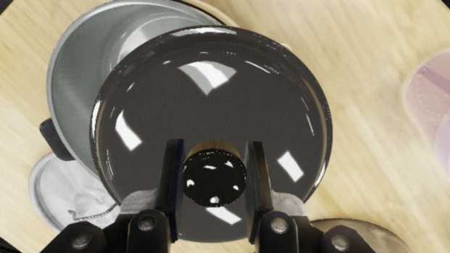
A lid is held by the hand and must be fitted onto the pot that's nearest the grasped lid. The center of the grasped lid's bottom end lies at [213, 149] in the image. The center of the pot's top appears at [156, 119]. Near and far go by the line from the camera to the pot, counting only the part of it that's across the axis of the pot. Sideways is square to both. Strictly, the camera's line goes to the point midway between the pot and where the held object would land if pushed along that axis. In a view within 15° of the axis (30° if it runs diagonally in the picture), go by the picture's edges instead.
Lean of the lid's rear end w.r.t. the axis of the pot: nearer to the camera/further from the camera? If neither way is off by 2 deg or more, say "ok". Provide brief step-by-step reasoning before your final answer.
Leading end at [213, 149]
20 mm back along its center line: [213, 170]
If it were straight, that would be at [208, 172]
The difference has a component of 3.8 px nearer to the camera
At about 1.83 px/mm, that's 3.8 / 1.83 = 2.1 mm
Its rear end leans asin(2.1 / 20) = 6° that way, so its leading end points further from the camera
Answer: Nearer

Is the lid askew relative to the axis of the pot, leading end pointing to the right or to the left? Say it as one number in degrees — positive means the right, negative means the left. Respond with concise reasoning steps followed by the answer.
Leading end at [213, 149]
20 mm back along its center line: [213, 170]
If it were straight, that would be at [208, 172]
The difference has a component of 4.0 px to the right
At about 2.19 px/mm, that's 4.0 / 2.19 = 1.8 mm
Its rear end leans asin(1.8 / 20) = 5° that way, so its leading end points to the left
Answer: -5
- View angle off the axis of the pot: 31 deg
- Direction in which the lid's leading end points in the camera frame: [-0.05, -0.41, 0.91]
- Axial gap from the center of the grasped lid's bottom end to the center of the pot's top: 16.2 mm
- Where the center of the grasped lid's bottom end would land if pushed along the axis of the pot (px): [217, 134]
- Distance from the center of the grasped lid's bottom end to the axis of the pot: 34.2 mm
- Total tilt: 8 deg
